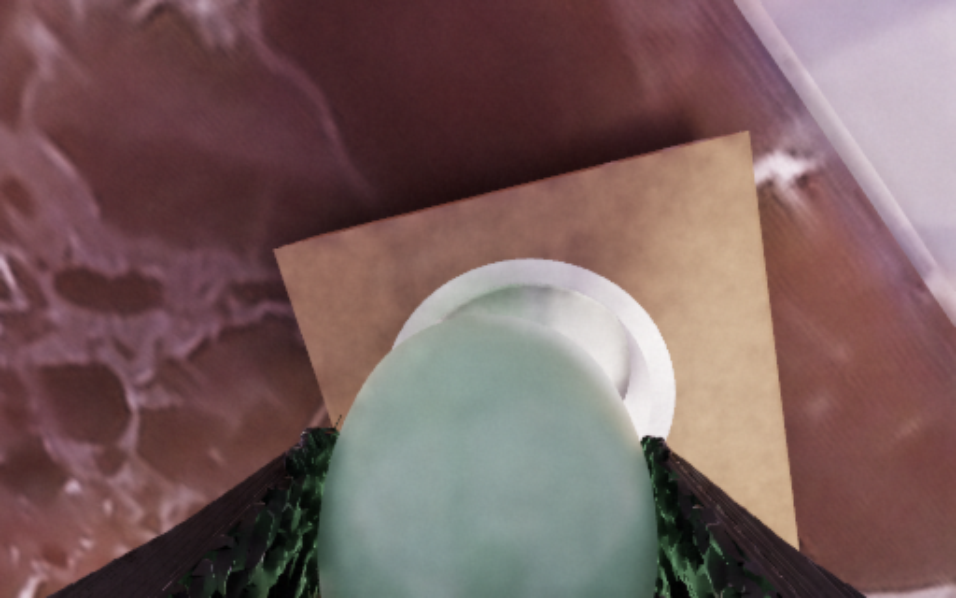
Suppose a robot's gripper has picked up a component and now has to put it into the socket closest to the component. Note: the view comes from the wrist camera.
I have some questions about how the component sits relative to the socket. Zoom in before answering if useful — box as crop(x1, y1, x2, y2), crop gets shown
crop(270, 38, 830, 598)
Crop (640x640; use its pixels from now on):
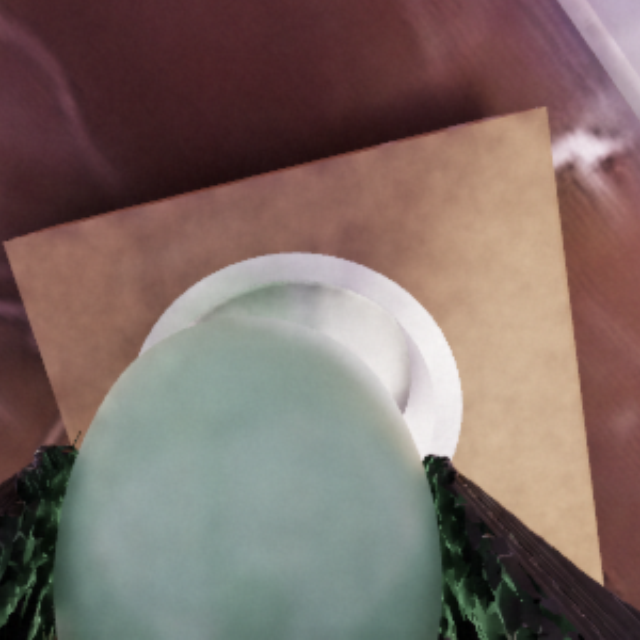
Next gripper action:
Tilt the component's back end 5° away from the camera, pivoting on its leading end. Shift the component 10 mm right. Then push it straight in.
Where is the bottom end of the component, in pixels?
(248, 475)
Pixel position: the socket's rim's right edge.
(435, 411)
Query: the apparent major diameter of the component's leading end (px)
324
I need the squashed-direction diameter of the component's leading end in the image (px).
304
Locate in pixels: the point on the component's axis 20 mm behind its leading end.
(247, 534)
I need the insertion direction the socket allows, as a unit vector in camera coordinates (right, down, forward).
[0.04, -0.23, 0.97]
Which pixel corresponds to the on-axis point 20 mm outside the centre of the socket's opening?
(299, 460)
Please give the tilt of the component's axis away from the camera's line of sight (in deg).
26
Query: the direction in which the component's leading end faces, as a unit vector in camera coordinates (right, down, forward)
[0.03, -0.15, 0.99]
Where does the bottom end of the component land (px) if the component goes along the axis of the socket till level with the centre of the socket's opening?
(250, 412)
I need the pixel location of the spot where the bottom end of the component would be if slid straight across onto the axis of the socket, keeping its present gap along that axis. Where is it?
(301, 481)
